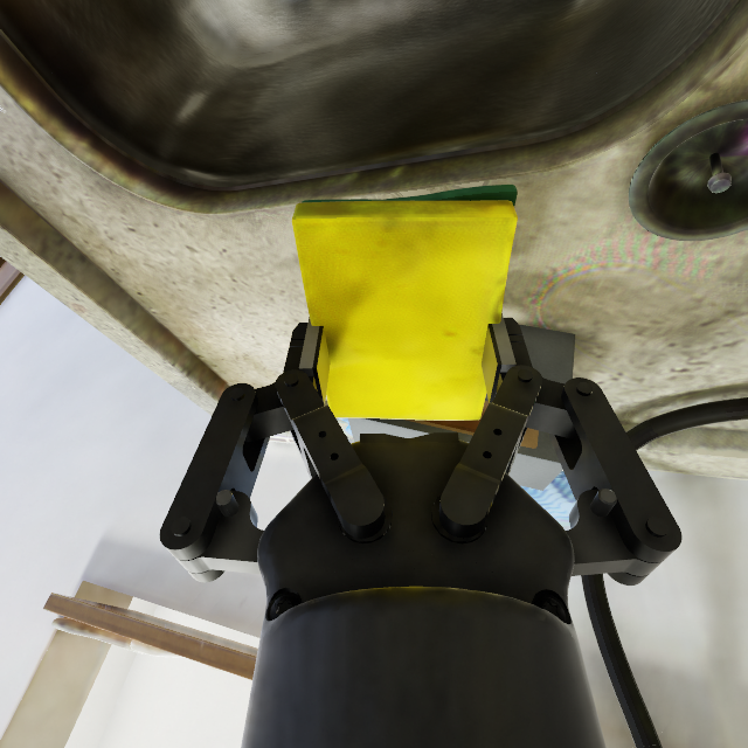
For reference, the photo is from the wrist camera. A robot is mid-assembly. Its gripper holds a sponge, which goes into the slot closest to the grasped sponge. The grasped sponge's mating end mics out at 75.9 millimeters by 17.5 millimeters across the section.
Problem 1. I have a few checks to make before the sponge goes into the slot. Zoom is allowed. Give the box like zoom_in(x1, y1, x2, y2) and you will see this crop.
zoom_in(290, 110, 700, 520)
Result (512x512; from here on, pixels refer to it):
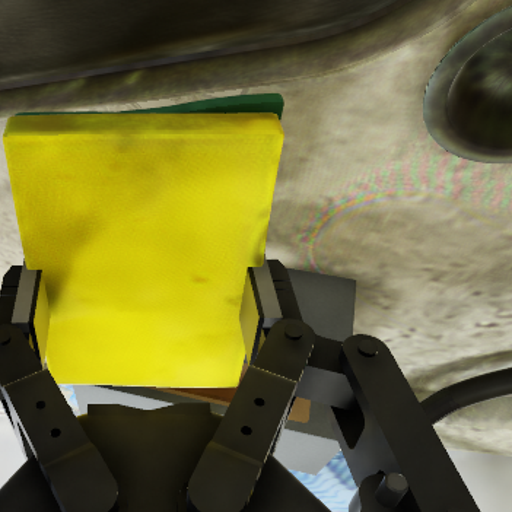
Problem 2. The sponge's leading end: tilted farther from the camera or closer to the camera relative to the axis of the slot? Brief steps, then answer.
Leading end at (142, 373)
50 mm back along its center line: (142, 282)
If it were straight, that would be at (142, 307)
The difference has a component of 27.5 px farther from the camera
At about 2.47 px/mm, that's 27.5 / 2.47 = 11.1 mm
Its rear end leans asin(11.1 / 50) = 13° that way, so its leading end points closer to the camera
=> closer
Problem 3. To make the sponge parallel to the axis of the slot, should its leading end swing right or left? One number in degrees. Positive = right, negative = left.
-1
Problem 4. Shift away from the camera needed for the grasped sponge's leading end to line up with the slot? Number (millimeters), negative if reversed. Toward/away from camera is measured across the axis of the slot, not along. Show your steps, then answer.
Leading end at (142, 373), slot at (201, 377)
Gap along the axis ≈ 16.7 mm
Pushed straight in, it lands at (143, 389)
Its miss has a component of 18.4 px closer to the camera
Scale that way ≈ 2.09 px/mm
Offset = 18.4 / 2.09 = 8.8 mm
=> 8.8
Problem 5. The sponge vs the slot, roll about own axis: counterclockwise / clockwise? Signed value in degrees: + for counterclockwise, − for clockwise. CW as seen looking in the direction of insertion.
13
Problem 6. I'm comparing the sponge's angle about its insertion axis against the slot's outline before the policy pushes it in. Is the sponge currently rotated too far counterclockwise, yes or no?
Yes.
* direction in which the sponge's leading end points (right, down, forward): [0.05, 0.68, 0.73]
